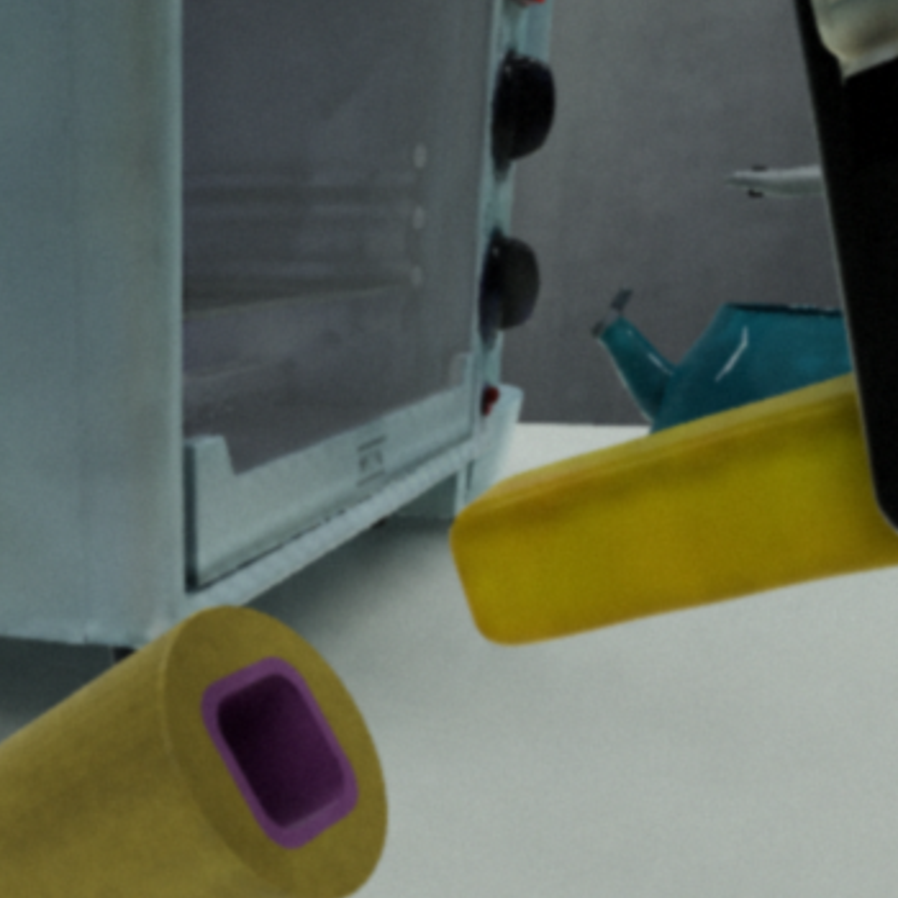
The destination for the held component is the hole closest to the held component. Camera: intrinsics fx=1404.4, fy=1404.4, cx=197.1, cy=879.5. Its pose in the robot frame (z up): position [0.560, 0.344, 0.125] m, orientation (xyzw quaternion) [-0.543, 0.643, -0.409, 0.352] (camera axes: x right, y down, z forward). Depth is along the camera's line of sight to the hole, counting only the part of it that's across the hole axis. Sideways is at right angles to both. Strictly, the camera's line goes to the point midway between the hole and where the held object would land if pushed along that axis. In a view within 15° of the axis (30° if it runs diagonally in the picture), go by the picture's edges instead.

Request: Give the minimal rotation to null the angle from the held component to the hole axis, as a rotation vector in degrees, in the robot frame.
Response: [-11, 10, 0]
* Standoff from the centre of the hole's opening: 25.7 mm
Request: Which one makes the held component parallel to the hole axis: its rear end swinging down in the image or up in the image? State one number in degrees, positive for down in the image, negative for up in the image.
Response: -15
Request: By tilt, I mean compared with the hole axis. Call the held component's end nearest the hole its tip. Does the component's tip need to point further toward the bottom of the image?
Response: Yes
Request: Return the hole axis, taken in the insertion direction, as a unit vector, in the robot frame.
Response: [0.57, 0.60, -0.57]
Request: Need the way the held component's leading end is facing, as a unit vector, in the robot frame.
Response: [0.65, 0.68, -0.34]
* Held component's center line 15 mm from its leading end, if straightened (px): [644, 473]
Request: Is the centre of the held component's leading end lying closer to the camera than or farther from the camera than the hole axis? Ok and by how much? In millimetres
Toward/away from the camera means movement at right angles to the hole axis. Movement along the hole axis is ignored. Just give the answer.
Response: 0.4 mm closer
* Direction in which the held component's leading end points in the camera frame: [-0.77, 0.09, 0.63]
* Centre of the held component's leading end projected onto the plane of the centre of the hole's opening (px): [254, 702]
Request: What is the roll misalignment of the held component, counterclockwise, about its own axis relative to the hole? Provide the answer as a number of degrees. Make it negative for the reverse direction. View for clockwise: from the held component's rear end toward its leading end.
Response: +7
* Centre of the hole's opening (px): [283, 749]
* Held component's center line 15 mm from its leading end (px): [662, 522]
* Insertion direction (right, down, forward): [-0.68, 0.33, 0.66]
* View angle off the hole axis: 54°
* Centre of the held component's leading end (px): [479, 570]
